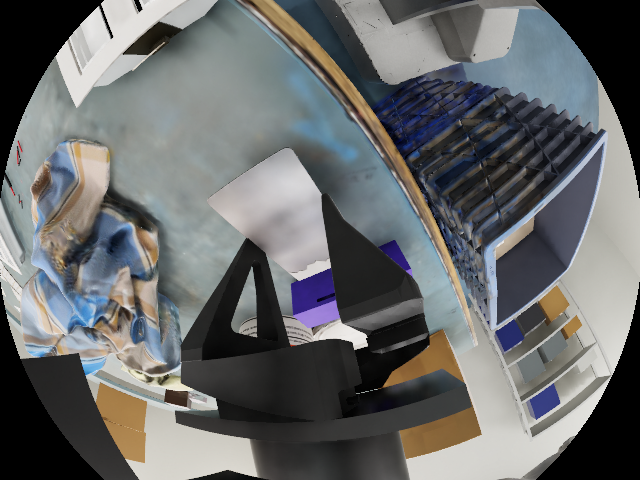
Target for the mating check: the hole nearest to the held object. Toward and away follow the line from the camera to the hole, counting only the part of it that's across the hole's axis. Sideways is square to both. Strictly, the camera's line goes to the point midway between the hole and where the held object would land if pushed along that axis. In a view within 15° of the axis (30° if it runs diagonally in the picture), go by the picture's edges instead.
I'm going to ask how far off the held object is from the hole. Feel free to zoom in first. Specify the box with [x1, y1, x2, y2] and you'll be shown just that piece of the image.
[190, 100, 450, 360]
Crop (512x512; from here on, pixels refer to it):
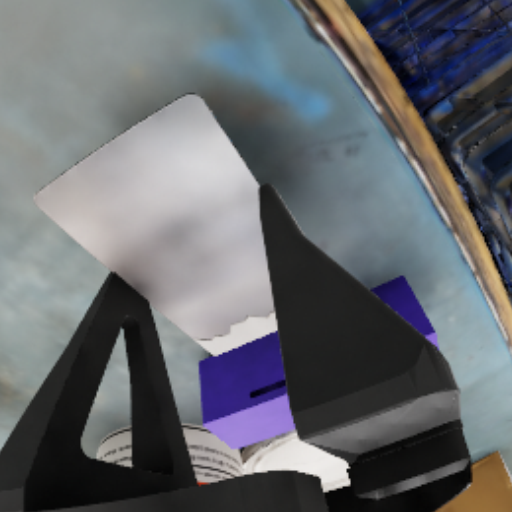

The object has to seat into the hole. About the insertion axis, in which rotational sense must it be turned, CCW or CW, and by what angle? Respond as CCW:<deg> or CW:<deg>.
CCW:2

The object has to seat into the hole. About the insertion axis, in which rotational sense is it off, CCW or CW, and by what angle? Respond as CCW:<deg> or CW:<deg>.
CW:2

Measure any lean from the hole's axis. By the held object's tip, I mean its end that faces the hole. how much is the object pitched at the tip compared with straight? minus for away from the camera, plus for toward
-6°

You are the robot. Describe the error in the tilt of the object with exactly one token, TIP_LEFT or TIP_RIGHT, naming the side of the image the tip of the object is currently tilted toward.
TIP_RIGHT

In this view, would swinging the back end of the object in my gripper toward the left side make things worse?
Yes
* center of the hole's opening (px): (304, 375)
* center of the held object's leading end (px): (271, 330)
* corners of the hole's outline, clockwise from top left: (248, 392), (359, 348), (362, 354), (250, 399)
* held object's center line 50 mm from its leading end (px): (199, 252)
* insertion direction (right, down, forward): [0.42, 0.65, 0.63]
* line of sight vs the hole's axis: 37°
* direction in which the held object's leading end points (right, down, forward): [0.44, 0.54, 0.71]
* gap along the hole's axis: 34 mm
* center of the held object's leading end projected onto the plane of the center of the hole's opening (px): (303, 376)
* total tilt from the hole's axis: 8°
